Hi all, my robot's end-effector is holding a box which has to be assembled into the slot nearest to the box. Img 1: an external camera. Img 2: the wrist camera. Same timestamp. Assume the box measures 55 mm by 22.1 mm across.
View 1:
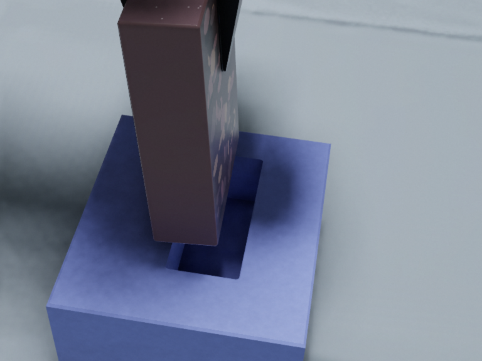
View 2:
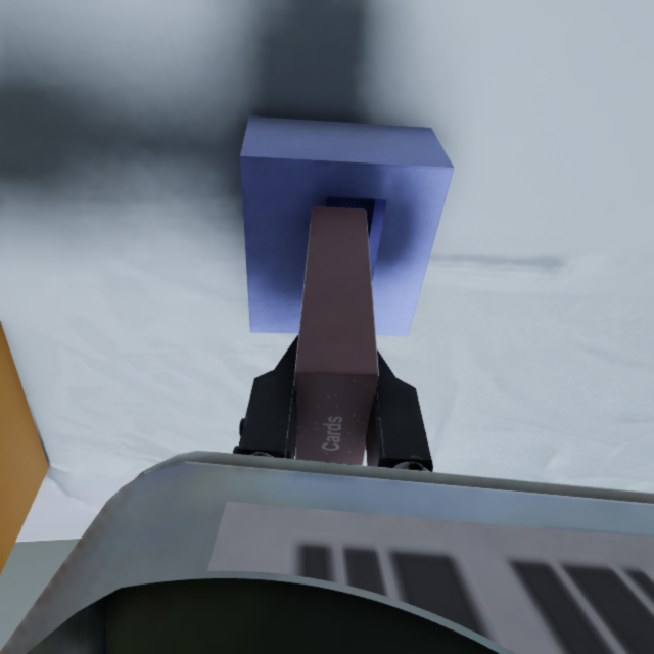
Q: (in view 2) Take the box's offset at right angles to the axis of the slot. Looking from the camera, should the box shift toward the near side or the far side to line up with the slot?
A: Far side
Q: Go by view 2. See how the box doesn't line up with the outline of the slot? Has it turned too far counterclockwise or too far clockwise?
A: counterclockwise
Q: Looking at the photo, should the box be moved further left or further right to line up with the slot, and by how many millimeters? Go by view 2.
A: Further right, 6.7 mm
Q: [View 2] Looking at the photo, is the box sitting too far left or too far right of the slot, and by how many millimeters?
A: Too far left, 6.7 mm
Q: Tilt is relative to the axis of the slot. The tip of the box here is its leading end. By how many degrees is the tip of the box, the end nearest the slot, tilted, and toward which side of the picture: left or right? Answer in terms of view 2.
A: 4° to the right
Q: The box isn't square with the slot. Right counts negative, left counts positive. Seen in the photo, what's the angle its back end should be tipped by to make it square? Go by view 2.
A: -4°
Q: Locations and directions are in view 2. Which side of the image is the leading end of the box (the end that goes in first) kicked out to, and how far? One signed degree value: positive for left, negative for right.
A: -4°
